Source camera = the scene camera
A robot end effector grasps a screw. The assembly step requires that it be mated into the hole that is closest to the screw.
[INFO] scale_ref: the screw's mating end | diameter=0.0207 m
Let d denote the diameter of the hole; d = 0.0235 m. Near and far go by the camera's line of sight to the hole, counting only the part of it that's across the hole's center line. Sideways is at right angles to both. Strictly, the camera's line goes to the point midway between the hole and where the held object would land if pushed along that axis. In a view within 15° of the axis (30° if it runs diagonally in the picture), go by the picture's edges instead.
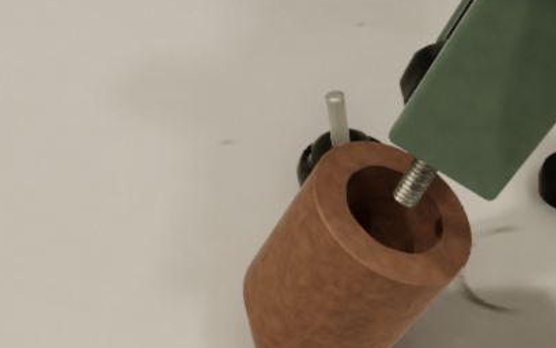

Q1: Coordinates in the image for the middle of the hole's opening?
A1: (395, 208)
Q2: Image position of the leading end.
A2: (405, 197)
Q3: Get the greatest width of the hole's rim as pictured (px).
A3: 110
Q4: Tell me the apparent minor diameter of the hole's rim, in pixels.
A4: 71
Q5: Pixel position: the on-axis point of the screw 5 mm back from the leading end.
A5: (415, 180)
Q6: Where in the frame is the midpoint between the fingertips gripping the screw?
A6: (468, 105)
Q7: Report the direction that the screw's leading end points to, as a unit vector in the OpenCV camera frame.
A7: [-0.39, 0.72, 0.58]
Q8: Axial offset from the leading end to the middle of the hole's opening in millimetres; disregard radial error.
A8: 4 mm
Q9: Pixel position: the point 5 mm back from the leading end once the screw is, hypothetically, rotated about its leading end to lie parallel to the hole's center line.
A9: (416, 183)
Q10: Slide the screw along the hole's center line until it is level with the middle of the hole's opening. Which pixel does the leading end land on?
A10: (396, 208)
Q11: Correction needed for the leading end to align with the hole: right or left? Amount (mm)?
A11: 0 mm
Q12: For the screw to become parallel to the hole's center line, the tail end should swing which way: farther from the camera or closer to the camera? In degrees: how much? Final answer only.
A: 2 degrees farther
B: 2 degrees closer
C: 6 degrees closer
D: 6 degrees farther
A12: C
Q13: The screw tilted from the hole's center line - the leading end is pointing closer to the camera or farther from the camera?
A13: Closer
